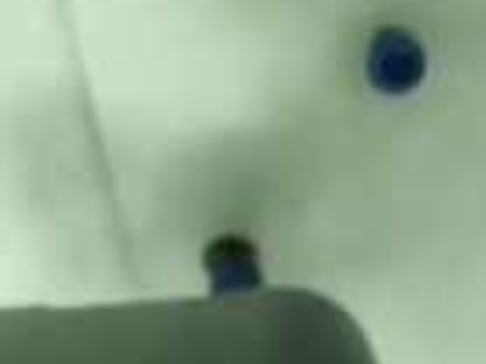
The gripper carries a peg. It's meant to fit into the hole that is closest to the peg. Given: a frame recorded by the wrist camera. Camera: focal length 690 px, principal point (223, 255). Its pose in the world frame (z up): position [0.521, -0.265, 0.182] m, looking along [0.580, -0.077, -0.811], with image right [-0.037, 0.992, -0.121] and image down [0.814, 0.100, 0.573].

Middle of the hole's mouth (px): (231, 260)
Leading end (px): (236, 279)
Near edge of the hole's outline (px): (236, 236)
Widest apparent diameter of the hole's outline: 59 px
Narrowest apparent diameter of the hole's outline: 48 px
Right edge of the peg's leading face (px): (263, 282)
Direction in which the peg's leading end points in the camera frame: [0.02, -0.64, 0.77]
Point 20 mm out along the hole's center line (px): (223, 304)
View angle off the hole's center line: 36 deg
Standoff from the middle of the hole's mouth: 3.3 mm
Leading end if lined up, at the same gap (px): (230, 267)
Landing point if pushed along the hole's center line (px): (237, 272)
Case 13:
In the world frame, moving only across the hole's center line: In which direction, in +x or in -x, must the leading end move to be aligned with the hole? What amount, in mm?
-x, 4.0 mm
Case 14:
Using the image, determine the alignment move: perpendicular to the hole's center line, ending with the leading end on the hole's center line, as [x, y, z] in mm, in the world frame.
[-4.0, -1.9, 0.0]
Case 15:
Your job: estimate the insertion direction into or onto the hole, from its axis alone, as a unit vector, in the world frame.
[0.00, 0.00, -1.00]
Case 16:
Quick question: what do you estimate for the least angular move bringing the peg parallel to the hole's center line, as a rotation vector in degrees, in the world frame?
[6, -5, 0]
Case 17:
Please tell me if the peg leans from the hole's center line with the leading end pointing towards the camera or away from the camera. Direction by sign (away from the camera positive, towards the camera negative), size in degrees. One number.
-4
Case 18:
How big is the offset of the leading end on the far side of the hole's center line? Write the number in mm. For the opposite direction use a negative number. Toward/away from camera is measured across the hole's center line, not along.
3.8
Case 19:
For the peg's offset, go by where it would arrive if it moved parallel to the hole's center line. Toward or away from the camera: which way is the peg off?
Away from the camera
